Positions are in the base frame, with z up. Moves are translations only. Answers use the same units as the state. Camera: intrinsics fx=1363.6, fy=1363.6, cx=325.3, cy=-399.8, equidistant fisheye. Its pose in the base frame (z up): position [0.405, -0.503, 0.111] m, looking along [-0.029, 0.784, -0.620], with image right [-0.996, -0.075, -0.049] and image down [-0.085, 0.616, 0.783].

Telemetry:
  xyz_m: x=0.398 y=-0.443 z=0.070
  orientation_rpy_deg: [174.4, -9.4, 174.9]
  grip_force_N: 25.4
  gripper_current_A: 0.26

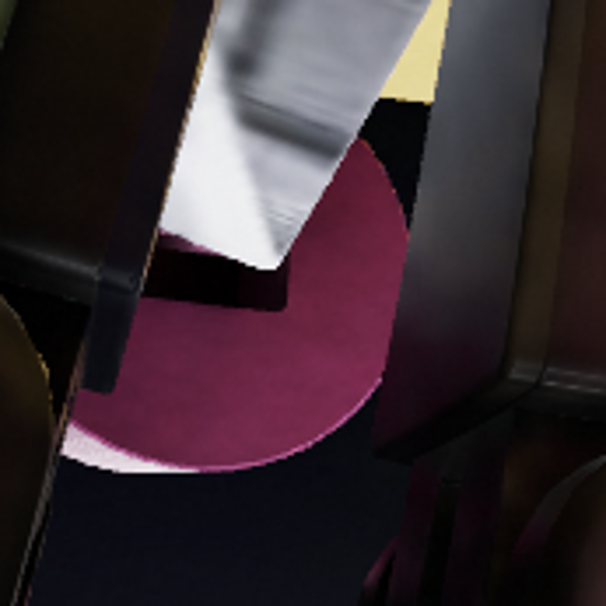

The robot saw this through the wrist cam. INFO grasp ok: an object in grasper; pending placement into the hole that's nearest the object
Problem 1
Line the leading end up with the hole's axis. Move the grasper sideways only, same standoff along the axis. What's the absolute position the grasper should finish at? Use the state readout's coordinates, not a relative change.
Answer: x=0.399 y=-0.443 z=0.074
